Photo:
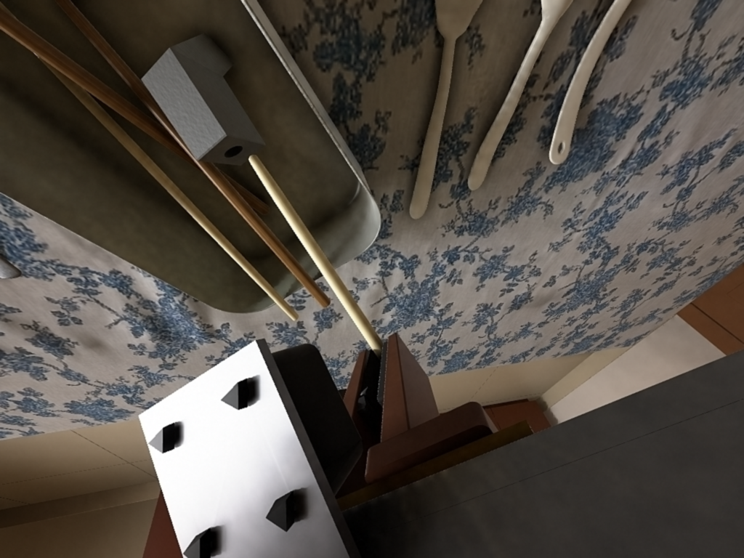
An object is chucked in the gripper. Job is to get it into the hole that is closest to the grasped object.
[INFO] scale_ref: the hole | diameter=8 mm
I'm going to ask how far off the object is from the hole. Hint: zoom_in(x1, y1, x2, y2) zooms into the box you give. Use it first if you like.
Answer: zoom_in(190, 120, 290, 220)
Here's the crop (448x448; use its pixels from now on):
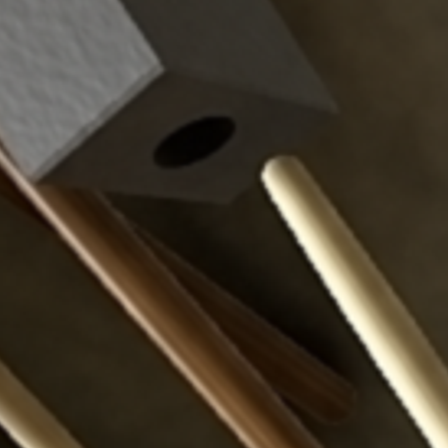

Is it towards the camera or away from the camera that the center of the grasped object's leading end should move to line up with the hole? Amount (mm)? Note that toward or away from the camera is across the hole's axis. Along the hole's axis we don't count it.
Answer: 0 mm

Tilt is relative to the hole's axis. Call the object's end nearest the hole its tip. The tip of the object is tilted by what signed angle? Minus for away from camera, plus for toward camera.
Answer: -7°

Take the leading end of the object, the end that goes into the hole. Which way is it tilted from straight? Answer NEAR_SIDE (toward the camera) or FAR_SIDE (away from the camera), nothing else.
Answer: FAR_SIDE

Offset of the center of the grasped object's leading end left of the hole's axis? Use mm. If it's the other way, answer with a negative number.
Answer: -5
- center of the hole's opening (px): x=194, y=142
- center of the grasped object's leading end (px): x=277, y=165
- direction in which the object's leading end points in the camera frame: [-0.55, -0.83, -0.07]
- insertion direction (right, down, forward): [-0.51, -0.84, -0.18]
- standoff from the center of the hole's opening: 5 mm
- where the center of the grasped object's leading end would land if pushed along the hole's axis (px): x=245, y=116
